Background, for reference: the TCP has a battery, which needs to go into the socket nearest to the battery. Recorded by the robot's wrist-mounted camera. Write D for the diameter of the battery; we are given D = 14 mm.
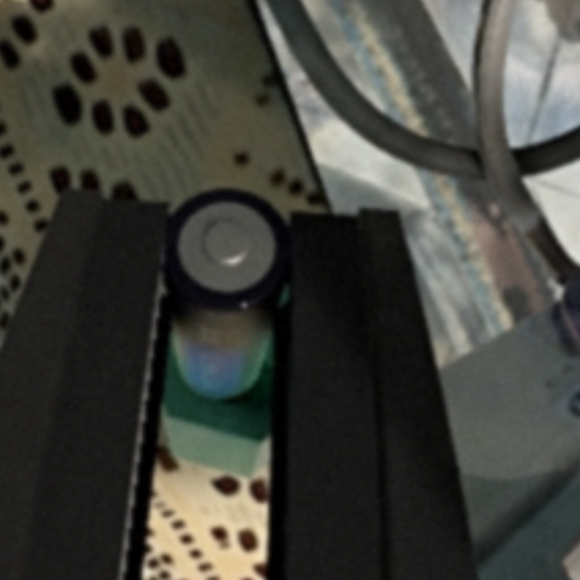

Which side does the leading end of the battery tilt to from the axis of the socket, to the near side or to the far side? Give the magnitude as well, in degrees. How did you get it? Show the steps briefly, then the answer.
If it were straight, the battery would be seen about 21° from end-on
It's seen about 14° from end-on
Its tail end leans 21 - 14 = 7° to the near side, so its leading end points to the far side
=> far side, 7°
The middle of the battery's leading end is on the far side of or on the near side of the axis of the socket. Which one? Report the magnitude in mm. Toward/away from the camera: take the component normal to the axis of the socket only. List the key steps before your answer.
Leading end at (220, 358), socket at (237, 352)
Gap along the axis ≈ 1.3 mm
Pushed straight in, it lands at (219, 361)
Its miss has a component of 10.8 px to the near side
Scale that way ≈ 5.5 px/mm
Offset = 10.8 / 5.5 = 2.0 mm
=> near side, 2.0 mm
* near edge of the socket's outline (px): (232, 403)
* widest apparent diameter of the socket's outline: 109 px
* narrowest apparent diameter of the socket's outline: 100 px
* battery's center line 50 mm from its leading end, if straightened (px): (229, 191)
